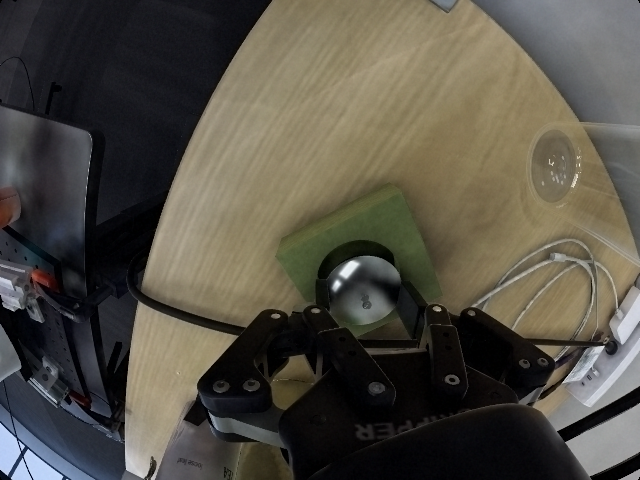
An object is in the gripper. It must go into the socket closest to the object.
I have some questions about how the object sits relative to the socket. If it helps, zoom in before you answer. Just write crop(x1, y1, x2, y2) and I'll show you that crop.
crop(280, 190, 440, 350)
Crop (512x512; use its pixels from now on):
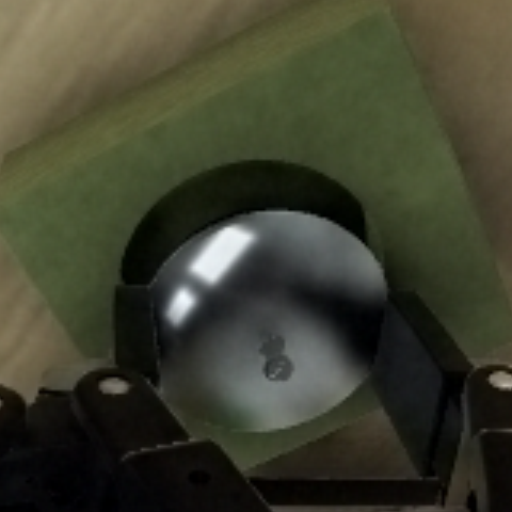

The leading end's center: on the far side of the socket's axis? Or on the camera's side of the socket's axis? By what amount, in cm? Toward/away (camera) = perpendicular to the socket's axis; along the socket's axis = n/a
far side, 0.48 cm

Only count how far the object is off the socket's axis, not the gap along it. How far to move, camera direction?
4.8 mm toward the camera.

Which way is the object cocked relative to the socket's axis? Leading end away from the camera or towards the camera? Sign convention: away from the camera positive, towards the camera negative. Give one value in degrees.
1.2

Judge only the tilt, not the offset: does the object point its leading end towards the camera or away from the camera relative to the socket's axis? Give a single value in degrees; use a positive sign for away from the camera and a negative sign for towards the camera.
1.2

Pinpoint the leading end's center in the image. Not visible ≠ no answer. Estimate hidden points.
[260, 310]

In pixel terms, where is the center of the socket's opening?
[253, 286]

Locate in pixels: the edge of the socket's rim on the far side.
[281, 389]

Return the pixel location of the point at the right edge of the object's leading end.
[367, 278]

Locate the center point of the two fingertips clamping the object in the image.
[261, 325]

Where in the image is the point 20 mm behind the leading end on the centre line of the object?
[276, 363]

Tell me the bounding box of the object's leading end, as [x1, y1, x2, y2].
[148, 207, 369, 401]

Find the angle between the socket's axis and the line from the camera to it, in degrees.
30.7°

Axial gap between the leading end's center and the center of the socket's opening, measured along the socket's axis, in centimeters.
0.20 cm

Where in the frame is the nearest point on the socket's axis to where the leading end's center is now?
[255, 290]

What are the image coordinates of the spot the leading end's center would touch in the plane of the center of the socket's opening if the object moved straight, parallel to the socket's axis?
[259, 305]

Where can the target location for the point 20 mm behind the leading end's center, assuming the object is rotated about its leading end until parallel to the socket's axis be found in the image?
[275, 365]
